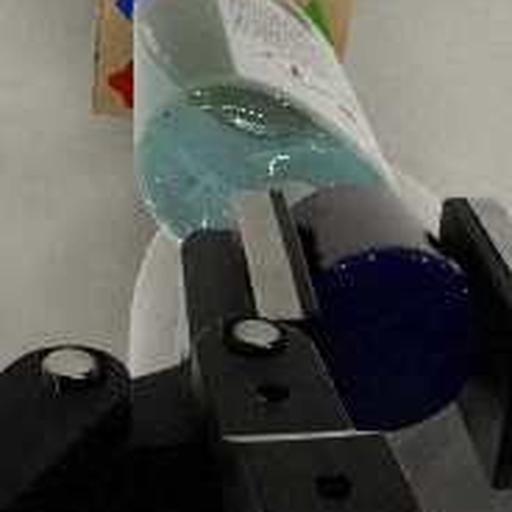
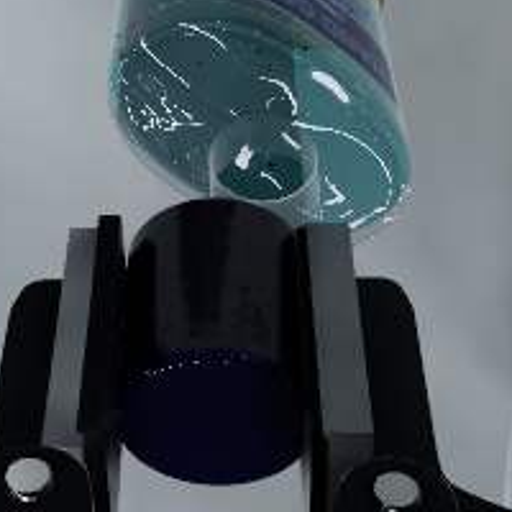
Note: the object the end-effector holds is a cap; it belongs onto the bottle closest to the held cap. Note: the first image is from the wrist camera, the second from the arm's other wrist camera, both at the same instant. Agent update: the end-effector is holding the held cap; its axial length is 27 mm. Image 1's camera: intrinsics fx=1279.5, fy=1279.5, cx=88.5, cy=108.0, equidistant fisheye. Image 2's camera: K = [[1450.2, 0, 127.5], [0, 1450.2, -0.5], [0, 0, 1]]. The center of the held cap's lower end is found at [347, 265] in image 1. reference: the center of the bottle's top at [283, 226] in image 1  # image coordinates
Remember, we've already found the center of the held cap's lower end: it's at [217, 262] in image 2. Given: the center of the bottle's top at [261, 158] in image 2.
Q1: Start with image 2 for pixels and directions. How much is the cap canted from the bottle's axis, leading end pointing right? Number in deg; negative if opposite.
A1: 1
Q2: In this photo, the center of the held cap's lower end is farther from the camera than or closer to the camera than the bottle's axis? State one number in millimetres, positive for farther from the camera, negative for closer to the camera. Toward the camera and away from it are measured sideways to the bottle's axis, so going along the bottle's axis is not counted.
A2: 3
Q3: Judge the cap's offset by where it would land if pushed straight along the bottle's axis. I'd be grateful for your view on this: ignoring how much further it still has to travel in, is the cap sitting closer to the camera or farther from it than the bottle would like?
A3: farther
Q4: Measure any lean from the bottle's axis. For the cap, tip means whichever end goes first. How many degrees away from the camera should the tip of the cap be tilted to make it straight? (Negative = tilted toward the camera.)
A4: 6°
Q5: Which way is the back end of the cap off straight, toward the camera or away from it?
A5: Away from the camera, by 6°.
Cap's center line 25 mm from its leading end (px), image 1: [384, 340]
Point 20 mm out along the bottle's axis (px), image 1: [299, 290]
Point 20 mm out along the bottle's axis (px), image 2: [266, 246]
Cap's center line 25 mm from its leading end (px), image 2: [215, 414]
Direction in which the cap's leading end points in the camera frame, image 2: [0.06, -0.57, 0.82]
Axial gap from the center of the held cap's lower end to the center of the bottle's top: 19 mm
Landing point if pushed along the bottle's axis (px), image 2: [217, 178]
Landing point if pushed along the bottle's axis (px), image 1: [327, 206]
